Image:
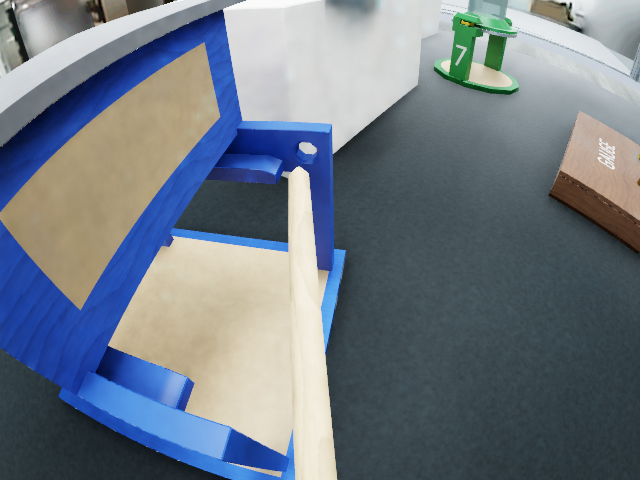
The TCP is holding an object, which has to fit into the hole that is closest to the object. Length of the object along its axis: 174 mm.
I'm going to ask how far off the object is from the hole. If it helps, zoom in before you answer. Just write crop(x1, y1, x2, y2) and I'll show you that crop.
crop(250, 120, 350, 220)
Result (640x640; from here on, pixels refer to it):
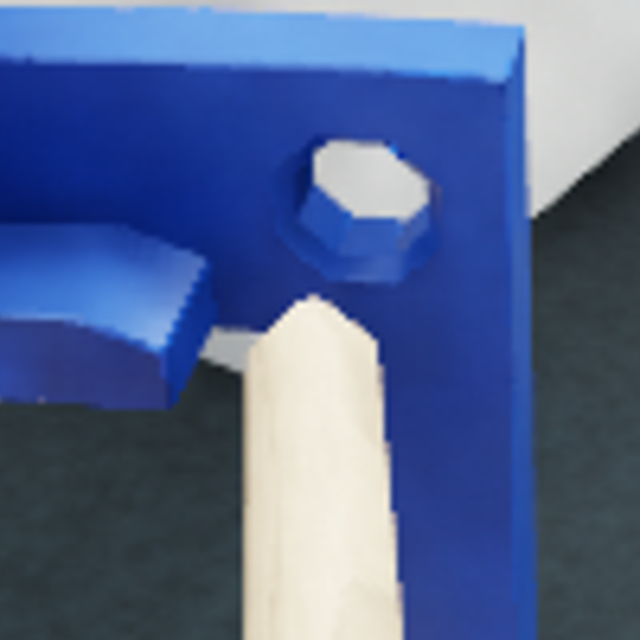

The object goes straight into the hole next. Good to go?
No. Tilt the object's tail end 12.3° left and 11.1° away from the camera, pivoting on its leading end. Then push it straight in.

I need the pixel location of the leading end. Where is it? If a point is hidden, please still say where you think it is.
x=311, y=320

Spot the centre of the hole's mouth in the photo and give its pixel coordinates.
x=356, y=210

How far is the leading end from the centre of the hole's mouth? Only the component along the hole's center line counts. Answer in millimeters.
12.6 mm

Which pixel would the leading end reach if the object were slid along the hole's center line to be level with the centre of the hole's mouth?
x=355, y=213

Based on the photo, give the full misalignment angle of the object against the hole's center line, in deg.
16.5°
